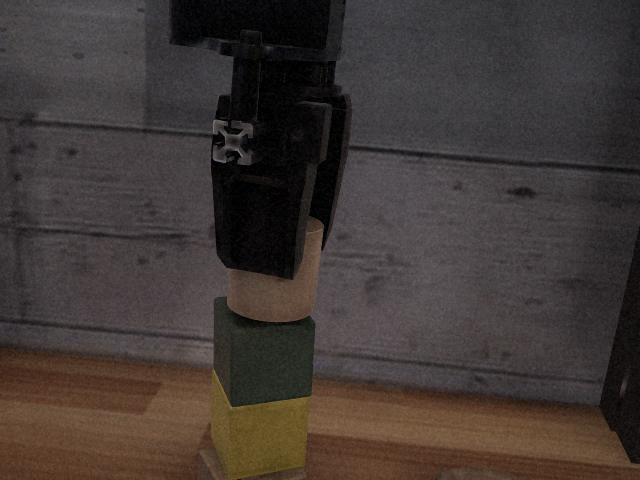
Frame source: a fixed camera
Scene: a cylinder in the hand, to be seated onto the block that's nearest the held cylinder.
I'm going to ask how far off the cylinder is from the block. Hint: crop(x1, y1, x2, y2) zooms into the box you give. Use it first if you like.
crop(190, 230, 380, 420)
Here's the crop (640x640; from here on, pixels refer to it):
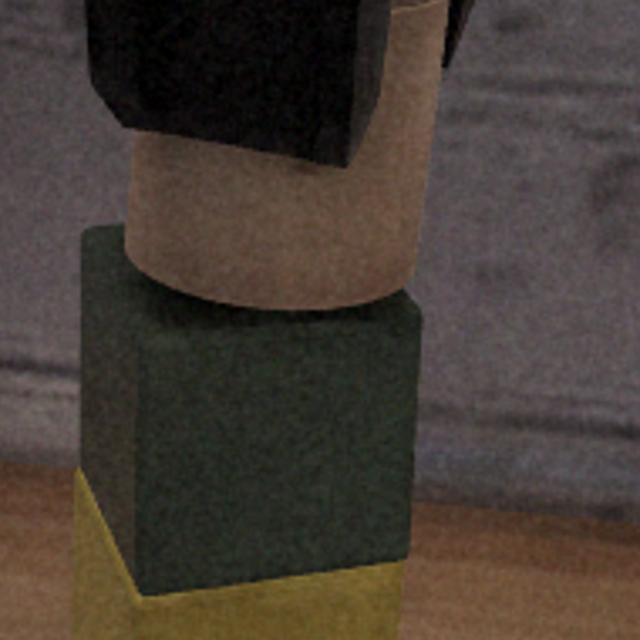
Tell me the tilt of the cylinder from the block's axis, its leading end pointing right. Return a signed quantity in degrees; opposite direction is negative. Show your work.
Leading end at (271, 252)
10 mm back along its center line: (280, 154)
If it were straight, that would be at (275, 156)
The difference has a component of 4.6 px right
At about 10.54 px/mm, that's 4.6 / 10.54 = 0.4 mm
Its top leans asin(0.4 / 10) = 2° that way, so its leading end points left
Answer: -2
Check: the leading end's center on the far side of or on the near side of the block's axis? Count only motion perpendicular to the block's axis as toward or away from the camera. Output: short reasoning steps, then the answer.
Leading end at (271, 252), block at (247, 263)
Gap along the axis ≈ 3.6 mm
Pushed straight on, it lands at (269, 286)
Its miss has a component of 22.0 px to the near side
Scale that way ≈ 4.39 px/mm
Offset = 22.0 / 4.39 = 5.0 mm
Answer: Near side
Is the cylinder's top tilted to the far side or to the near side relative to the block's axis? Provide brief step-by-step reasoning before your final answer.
If it were straight, the cylinder would be seen about 65° from end-on
It's seen about 69° from end-on
Its top leans 69 - 65 = 4° to the far side, so its leading end points to the near side
Answer: Far side
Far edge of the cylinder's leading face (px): (272, 201)
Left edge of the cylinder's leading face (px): (122, 240)
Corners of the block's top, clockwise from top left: (78, 221), (341, 199), (427, 308), (140, 337)
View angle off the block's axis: 65 deg
